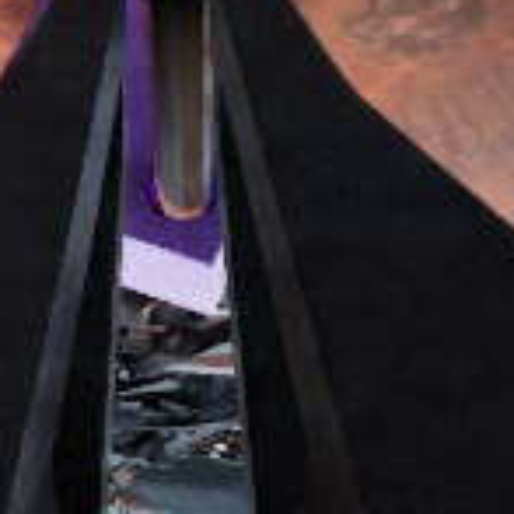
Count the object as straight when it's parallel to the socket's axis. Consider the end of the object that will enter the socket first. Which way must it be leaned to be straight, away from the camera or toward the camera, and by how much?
Away from the camera, 4°
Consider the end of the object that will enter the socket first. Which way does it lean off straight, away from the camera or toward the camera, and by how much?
Toward the camera, 4°
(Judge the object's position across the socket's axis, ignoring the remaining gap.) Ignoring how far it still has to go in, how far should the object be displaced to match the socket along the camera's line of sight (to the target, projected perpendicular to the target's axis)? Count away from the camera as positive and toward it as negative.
+2.9 mm
